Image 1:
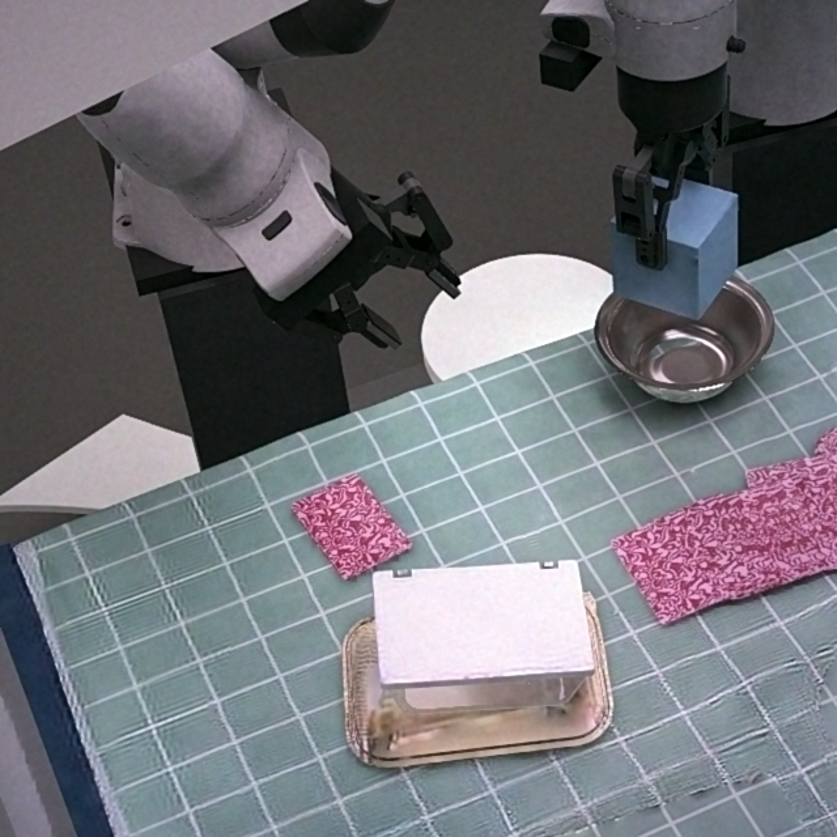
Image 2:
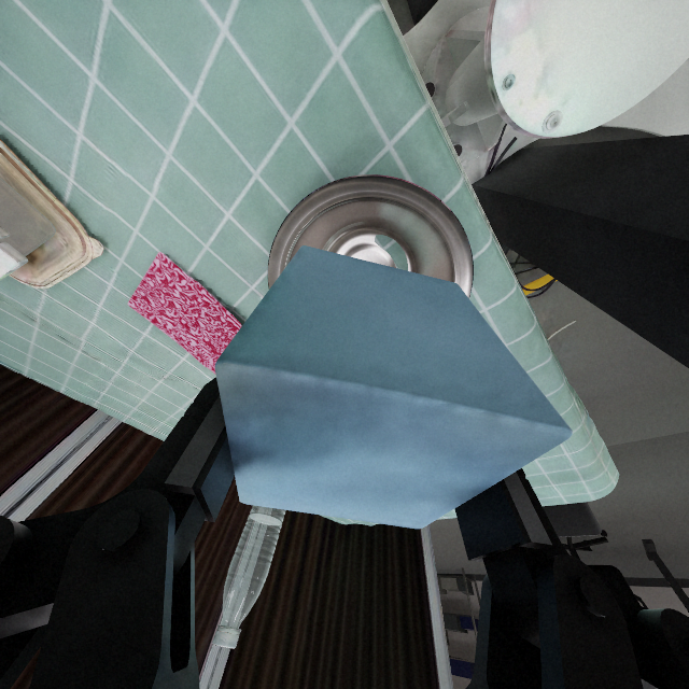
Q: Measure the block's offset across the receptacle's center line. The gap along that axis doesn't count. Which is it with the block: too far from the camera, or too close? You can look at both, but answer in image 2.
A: Too close to the camera, 5.6 mm.
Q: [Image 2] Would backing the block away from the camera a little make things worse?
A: No
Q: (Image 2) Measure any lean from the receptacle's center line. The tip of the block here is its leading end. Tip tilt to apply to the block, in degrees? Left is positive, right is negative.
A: -3°
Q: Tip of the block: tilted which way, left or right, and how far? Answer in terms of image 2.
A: 3° to the left
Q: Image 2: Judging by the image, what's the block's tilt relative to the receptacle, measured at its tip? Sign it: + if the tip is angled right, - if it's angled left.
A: -3°
